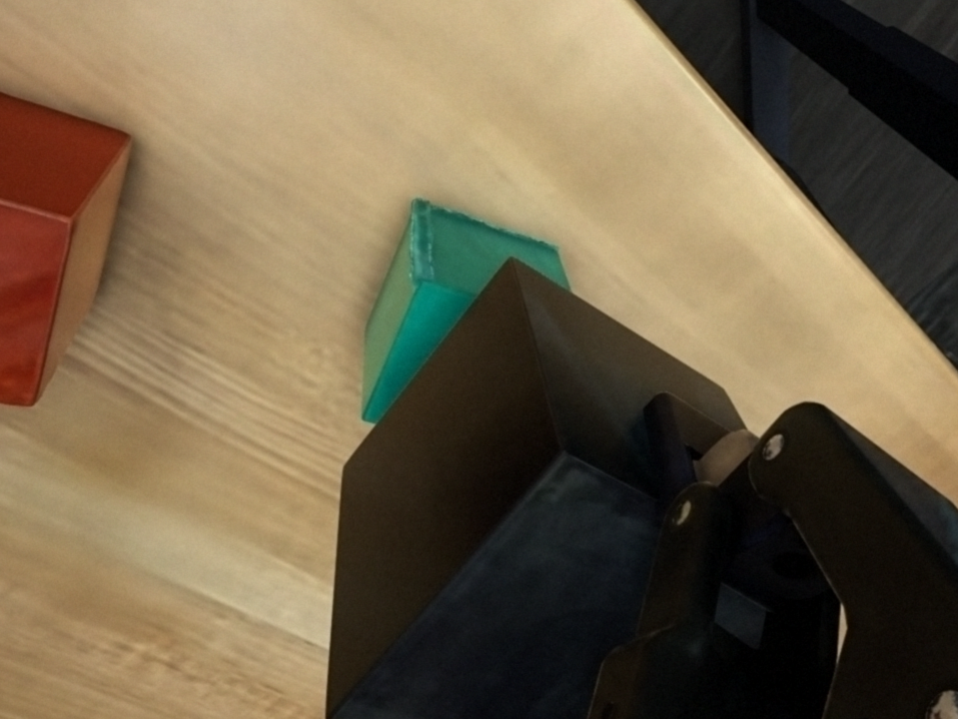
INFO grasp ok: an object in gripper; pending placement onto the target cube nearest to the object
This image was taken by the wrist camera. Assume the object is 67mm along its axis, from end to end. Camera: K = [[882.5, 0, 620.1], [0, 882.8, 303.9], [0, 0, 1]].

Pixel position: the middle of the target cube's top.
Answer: (471,374)

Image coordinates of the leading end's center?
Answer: (539,425)

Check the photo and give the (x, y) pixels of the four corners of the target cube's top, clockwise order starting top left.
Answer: (415,275), (588,328), (519,459), (354,421)

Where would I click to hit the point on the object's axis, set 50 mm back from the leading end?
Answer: (576,581)

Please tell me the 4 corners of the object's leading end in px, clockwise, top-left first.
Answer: (510,252), (725,387), (563,563), (341,466)

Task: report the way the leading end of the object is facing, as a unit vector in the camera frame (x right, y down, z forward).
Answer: [-0.22, -0.48, 0.85]

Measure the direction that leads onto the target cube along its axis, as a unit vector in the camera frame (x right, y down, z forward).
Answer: [-0.22, -0.50, 0.84]

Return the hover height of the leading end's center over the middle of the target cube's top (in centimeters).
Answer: 2.07 cm

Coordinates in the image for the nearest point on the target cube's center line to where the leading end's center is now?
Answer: (478,424)

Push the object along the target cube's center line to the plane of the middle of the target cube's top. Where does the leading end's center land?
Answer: (528,376)

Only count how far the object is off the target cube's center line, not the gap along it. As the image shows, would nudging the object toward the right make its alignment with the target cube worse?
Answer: Yes

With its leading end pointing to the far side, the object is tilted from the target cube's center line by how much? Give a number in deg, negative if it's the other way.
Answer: 1

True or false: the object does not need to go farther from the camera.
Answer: True

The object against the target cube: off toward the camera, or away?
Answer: away

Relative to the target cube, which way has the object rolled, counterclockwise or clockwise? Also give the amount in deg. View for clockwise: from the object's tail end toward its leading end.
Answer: clockwise, 14°

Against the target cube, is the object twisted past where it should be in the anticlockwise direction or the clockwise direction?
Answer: clockwise
